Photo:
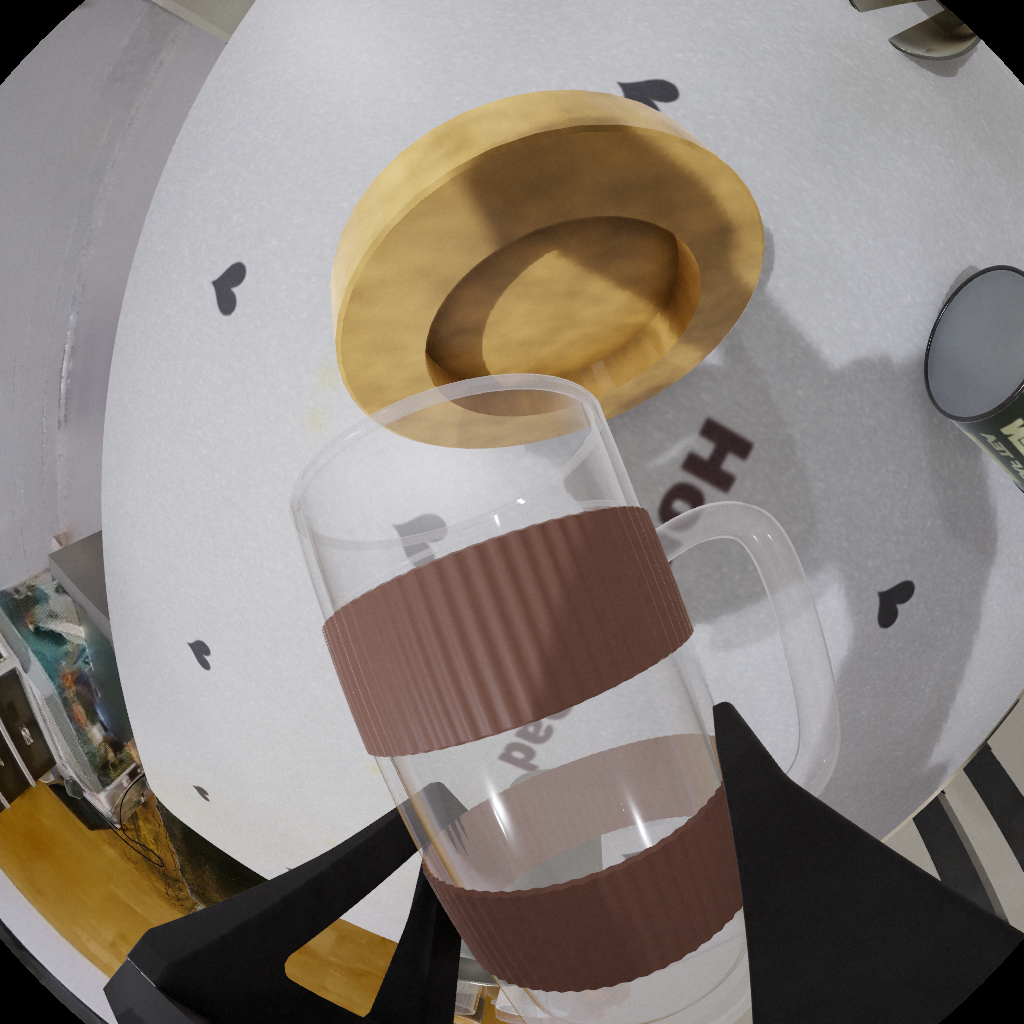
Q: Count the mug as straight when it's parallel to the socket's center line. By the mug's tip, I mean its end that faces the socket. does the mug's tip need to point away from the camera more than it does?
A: yes
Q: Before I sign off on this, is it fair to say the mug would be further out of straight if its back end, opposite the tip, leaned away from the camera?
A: Yes
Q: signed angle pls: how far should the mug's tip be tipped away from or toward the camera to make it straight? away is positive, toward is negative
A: +2.0°
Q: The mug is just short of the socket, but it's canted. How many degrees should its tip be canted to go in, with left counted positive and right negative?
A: -3.7°
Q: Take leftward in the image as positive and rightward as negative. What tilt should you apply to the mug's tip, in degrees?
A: -3.7°
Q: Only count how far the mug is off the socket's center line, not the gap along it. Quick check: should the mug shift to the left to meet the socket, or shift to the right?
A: It should shift to the right.
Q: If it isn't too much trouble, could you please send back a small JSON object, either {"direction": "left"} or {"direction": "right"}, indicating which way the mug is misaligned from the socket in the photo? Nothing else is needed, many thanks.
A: {"direction": "left"}
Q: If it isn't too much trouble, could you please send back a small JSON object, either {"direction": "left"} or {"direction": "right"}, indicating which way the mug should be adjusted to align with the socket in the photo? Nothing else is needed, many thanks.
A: {"direction": "right"}
